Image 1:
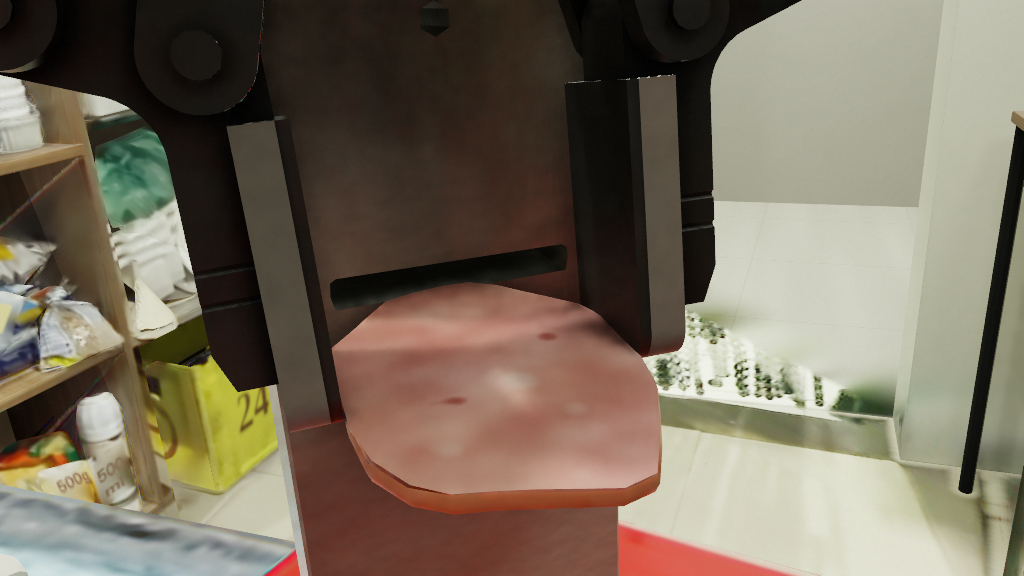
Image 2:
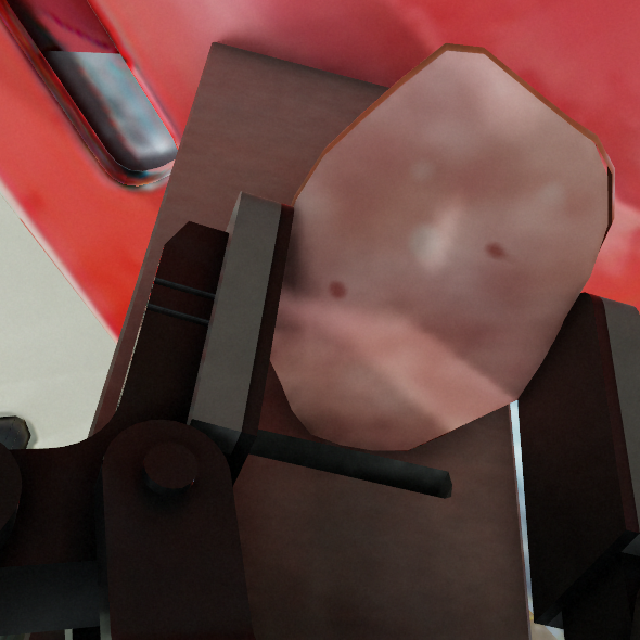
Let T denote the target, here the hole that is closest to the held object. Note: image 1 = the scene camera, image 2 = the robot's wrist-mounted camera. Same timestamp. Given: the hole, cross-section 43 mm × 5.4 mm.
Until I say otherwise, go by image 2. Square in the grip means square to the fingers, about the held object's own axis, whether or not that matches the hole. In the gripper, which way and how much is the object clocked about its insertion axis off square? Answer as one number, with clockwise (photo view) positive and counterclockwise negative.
-2°

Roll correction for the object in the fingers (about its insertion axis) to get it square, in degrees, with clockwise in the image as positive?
2°

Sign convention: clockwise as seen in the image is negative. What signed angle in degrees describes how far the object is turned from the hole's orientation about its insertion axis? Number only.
3

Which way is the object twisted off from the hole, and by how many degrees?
Counterclockwise, 3°

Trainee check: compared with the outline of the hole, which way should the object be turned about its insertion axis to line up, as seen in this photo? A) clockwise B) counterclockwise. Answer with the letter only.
A

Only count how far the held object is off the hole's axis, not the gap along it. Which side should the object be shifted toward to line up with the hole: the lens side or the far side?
the lens side

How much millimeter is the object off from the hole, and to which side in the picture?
5.7 mm to the right

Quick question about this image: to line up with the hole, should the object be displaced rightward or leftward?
It should be displaced leftward.
